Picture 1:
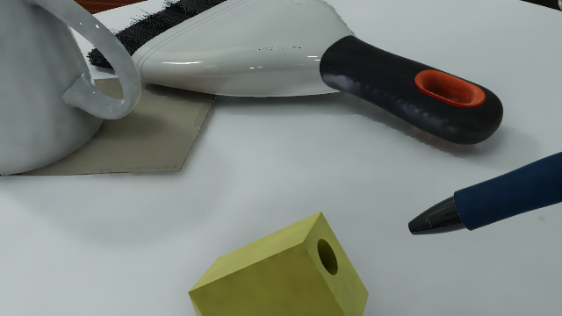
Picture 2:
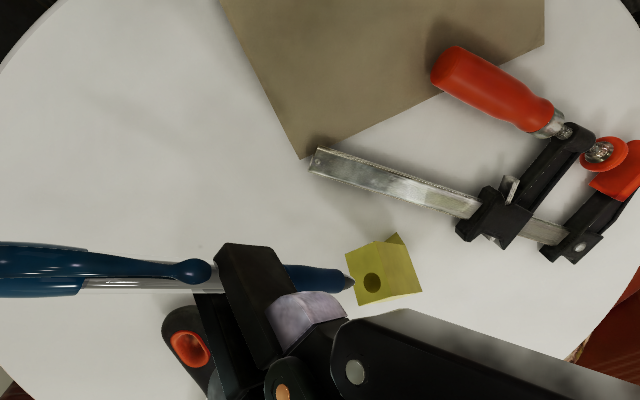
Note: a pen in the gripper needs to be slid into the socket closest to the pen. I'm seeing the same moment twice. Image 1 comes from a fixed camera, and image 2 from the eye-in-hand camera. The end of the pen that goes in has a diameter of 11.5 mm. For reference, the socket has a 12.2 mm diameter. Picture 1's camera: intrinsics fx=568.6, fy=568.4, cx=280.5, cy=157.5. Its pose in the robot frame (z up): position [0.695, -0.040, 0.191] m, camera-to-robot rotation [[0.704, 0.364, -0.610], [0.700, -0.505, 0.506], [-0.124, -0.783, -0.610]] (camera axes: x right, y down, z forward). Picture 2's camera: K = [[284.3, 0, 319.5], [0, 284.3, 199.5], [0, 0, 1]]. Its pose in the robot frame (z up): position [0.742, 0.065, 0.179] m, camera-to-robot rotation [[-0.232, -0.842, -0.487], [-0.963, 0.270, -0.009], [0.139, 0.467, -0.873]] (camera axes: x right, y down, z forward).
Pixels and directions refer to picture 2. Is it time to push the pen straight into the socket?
Not yet. Swing the pen's tail end 3° down in the image and 3° away from the camera, pivoting on its leading end. Move the pen 1.1 mm down in the image and 5.9 mm away from the camera. Then guide it straight in.
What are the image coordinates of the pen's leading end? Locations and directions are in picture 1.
(410, 228)
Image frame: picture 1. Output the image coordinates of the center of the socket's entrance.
(327, 256)
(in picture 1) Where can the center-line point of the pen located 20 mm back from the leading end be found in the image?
(478, 205)
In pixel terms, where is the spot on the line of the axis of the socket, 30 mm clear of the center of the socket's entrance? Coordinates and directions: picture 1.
(413, 221)
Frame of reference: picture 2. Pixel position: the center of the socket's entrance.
(371, 282)
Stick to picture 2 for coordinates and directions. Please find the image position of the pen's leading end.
(352, 281)
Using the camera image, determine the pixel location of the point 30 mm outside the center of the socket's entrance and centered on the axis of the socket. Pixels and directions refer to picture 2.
(343, 284)
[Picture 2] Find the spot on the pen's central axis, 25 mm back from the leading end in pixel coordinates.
(323, 280)
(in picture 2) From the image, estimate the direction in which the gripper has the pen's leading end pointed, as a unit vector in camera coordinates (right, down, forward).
[0.61, 0.24, 0.76]
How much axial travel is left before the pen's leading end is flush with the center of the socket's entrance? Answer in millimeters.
29.8 mm
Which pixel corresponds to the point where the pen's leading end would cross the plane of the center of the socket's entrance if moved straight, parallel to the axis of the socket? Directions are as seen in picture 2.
(380, 280)
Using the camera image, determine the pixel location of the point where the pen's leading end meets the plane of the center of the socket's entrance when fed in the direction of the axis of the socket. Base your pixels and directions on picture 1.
(323, 264)
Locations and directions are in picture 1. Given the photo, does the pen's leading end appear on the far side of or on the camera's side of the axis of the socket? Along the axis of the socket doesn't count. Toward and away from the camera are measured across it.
Camera's side
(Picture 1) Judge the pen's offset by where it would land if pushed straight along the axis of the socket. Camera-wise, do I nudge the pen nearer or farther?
farther
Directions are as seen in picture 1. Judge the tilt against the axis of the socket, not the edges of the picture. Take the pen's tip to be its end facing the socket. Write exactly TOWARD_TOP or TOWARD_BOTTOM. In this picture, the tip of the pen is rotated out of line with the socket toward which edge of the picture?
TOWARD_TOP
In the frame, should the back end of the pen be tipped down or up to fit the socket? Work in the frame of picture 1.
up
